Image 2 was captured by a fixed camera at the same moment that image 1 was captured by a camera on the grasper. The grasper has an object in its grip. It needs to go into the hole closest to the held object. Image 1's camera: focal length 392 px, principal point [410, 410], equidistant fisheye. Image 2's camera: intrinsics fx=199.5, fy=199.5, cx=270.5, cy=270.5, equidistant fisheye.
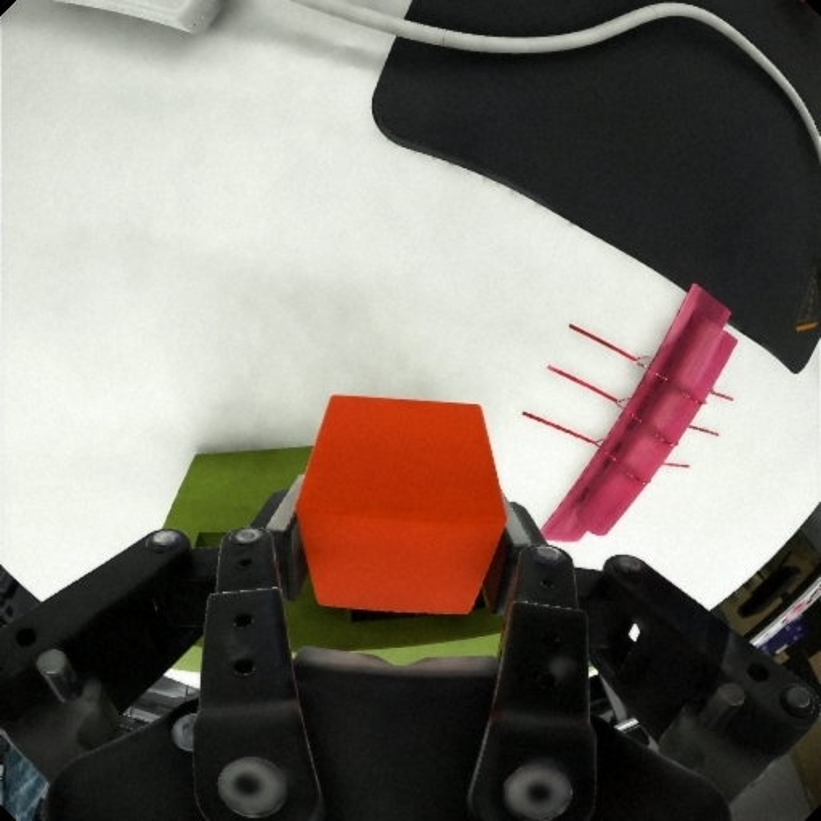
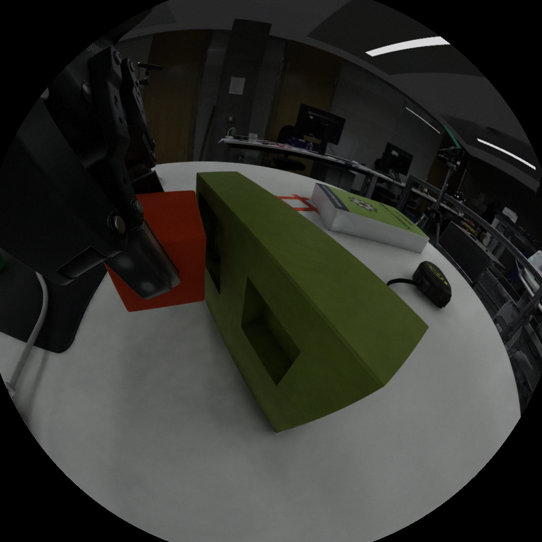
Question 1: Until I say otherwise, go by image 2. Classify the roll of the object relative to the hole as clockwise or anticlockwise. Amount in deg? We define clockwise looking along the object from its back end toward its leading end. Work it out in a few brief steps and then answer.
Across its leading end, its midline runs from [198, 272] to [199, 208]
Matched to the hole, that would run from [199, 275] to [199, 206]
So it's rolled about 7° clockwise
Answer: clockwise, 7°
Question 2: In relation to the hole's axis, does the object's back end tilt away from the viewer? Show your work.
If it were straight, the object would be seen about 79° from end-on
It's seen about 83° from end-on
Its back end leans 83 - 79 = 4° away from the viewer, so its leading end points toward the viewer
Answer: yes
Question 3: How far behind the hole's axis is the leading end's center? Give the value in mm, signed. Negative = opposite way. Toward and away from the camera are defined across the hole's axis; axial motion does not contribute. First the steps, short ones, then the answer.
Image 2: leading end at [198, 244], hole at [207, 240]
Image 1: leading end at [396, 552], hole at [412, 557]
Let g be the gap along the axis, d the offset away from image 2's camera, and s the offset downward in image 2
s ≈ 1.2 mm
In image 2 it looks 5.9 mm out along the axis: 0.97 g + 0.23 d = 5.9
In image 1 it looks -5.6 mm across the axis (right is positive): 0.79 d - 0.61 s = -5.6
Solving: g = 7.5 mm, d = -6.2 mm
Answer: -6.2
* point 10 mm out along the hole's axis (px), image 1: [411, 541]
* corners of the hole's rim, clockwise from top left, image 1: [345, 513], [465, 502], [494, 605], [345, 622]
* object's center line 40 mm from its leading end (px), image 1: [402, 471]
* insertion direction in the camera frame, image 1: [0.03, 0.84, 0.55]
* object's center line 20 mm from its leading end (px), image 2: [165, 248]
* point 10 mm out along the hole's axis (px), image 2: [192, 243]
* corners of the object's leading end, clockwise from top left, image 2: [195, 189], [207, 236], [205, 301], [193, 248]
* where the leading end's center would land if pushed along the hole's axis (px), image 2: [210, 242]
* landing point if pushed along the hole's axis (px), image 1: [397, 564]
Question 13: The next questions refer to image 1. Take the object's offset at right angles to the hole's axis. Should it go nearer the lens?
No
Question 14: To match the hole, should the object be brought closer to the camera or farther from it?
Farther
